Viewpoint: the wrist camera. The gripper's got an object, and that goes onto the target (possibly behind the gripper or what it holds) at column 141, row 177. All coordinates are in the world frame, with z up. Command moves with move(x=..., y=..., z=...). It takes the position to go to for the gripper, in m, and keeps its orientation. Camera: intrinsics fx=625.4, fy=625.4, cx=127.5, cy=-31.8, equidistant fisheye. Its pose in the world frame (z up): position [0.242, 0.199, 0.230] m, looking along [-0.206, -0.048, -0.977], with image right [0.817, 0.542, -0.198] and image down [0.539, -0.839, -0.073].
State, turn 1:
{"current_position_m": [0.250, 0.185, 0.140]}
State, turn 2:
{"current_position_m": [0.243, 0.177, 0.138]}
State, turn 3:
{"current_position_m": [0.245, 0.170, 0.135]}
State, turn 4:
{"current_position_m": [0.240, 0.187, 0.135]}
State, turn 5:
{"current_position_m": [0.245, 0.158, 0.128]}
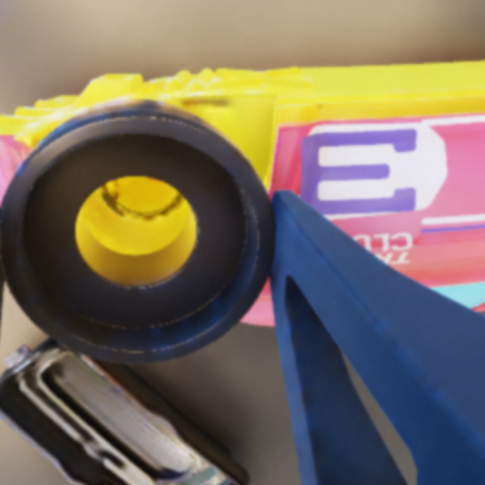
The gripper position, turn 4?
[0.240, 0.187, 0.135]
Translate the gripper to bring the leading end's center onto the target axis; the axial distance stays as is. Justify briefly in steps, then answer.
Now at [0.245, 0.158, 0.128]
Move by [-0.002, 0.004, 0.000]
x: 0.245 - 0.002 = 0.243
y: 0.158 + 0.004 = 0.162
z: 0.128 + 0.000 = 0.128
=> move(x=0.243, y=0.162, z=0.128)
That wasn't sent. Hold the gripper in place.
move(x=0.245, y=0.158, z=0.128)
